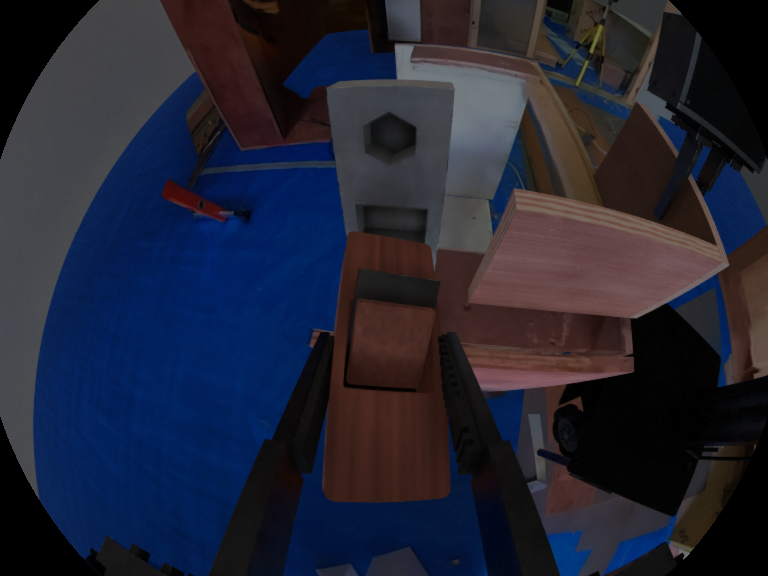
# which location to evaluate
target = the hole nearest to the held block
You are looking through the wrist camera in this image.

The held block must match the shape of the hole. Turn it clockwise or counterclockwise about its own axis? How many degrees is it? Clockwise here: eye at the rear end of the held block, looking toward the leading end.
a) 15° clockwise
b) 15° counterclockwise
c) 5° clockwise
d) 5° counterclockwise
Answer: b
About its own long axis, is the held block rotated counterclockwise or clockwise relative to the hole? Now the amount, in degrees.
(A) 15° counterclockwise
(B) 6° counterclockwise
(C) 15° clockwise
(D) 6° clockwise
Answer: C
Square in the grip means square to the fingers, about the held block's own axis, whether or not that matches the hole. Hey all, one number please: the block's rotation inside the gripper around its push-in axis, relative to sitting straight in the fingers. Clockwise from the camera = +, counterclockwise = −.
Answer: 14°
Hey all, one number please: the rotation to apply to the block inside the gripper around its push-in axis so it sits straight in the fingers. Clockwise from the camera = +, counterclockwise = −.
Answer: -14°
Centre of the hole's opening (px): (391,226)
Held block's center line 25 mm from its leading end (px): (383,298)
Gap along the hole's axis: 29 mm
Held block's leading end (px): (383,256)
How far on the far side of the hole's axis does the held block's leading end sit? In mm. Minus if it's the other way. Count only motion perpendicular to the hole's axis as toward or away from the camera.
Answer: -3
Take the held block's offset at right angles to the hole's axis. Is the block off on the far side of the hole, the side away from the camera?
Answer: No
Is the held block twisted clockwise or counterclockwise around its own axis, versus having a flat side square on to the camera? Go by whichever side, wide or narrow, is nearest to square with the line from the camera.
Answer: Clockwise
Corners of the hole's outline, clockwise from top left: (355,204), (427,209), (424,248), (359,242)
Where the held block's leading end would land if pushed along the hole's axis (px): (391,222)
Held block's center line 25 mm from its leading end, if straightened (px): (374,294)
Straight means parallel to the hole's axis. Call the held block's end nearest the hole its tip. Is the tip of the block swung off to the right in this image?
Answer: No.
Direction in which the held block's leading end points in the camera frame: [0.01, -0.82, 0.58]
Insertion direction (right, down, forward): [0.16, -0.76, 0.63]
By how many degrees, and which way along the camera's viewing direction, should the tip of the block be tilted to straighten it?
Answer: 3° away from the camera
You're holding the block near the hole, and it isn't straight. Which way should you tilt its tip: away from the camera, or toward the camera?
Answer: away
